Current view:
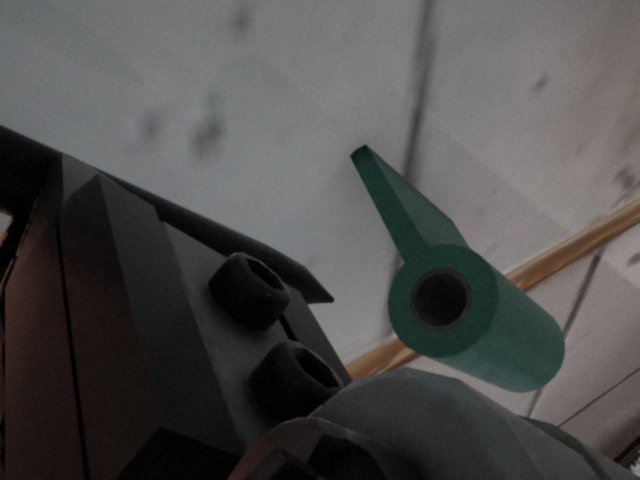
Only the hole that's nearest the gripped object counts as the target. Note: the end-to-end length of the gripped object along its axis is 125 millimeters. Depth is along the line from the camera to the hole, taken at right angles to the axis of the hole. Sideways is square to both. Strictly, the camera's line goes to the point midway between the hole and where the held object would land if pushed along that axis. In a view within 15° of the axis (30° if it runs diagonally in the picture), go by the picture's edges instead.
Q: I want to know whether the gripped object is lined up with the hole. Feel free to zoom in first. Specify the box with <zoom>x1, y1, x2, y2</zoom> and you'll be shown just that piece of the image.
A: <zoom>210, 180, 510, 480</zoom>
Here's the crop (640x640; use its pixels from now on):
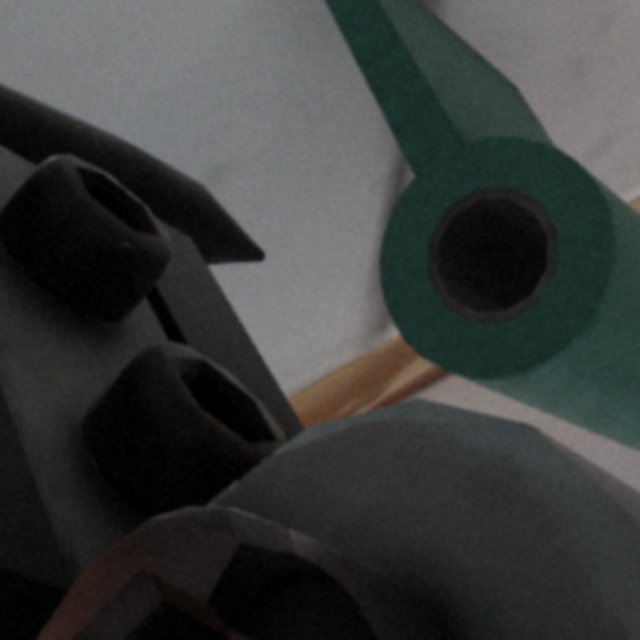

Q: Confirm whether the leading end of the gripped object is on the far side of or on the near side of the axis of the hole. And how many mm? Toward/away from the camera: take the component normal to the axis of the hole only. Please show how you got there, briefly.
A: Leading end at (260, 256), hole at (491, 254)
Gap along the axis ≈ 29.4 mm
Pushed straight in, it lands at (398, 319)
Its miss has a component of 51.6 px to the far side
Scale that way ≈ 8.9 px/mm
Offset = 51.6 / 8.9 = 5.8 mm
Final answer: 5.8 mm to the far side

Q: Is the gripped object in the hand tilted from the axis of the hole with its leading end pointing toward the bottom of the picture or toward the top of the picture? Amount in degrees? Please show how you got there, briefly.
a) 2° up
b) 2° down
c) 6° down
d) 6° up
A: Leading end at (260, 256)
10 mm back along its center line: (198, 231)
If it were straight, that would be at (201, 229)
The difference has a component of 3.6 px toward the bottom of the picture
At about 12.07 px/mm, that's 3.6 / 12.07 = 0.3 mm
Its tail end leans asin(0.3 / 10) = 2° that way, so its leading end points toward the top of the picture
Final answer: a
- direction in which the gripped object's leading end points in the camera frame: [0.53, 0.27, 0.80]
